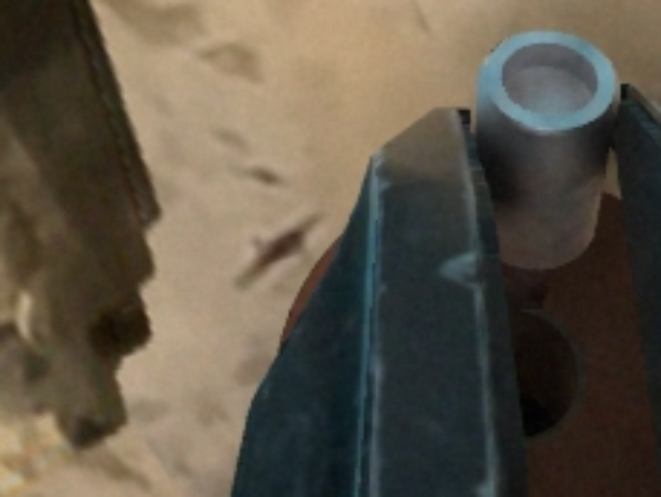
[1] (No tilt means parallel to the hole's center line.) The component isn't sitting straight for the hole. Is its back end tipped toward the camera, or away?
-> Away
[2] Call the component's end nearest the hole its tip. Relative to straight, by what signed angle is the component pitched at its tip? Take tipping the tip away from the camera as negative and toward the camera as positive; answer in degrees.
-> +5°
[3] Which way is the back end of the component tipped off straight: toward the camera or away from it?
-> The back end is tipped away from the camera.
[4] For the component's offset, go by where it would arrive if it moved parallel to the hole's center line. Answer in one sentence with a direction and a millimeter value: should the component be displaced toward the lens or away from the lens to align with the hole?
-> It should be displaced 4.1 mm toward the lens.
